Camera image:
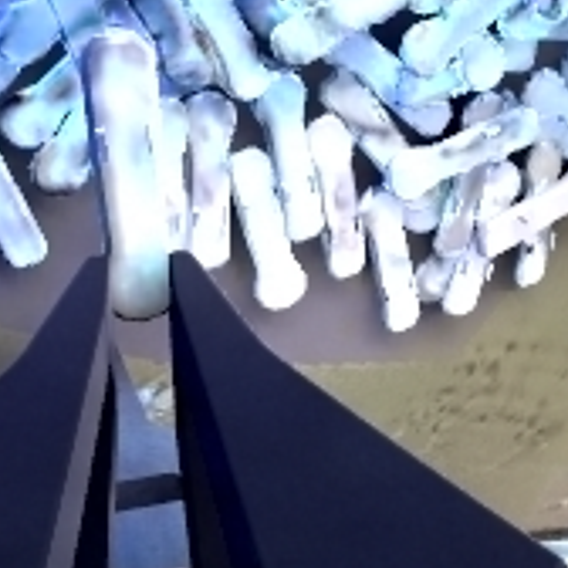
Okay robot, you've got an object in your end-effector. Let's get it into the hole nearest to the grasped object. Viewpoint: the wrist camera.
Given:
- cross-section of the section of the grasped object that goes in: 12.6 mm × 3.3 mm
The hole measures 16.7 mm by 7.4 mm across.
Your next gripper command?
Move the object 4 mm left. Then slide it straight in.

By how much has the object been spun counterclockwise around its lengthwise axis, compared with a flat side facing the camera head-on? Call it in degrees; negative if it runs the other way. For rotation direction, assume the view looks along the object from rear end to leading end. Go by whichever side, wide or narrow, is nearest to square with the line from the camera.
6

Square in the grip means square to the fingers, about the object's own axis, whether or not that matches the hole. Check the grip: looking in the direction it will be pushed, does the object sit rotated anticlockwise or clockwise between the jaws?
It sits rotated anticlockwise between the jaws.

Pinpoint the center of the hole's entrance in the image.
(135, 493)

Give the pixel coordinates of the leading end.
(144, 319)

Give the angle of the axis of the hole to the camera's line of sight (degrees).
49°

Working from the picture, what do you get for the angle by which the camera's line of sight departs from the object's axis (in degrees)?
61°

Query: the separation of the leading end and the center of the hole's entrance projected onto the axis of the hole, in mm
32 mm

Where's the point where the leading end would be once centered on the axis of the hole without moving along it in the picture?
(115, 324)

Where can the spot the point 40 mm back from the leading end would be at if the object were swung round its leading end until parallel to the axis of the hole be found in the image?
(117, 41)
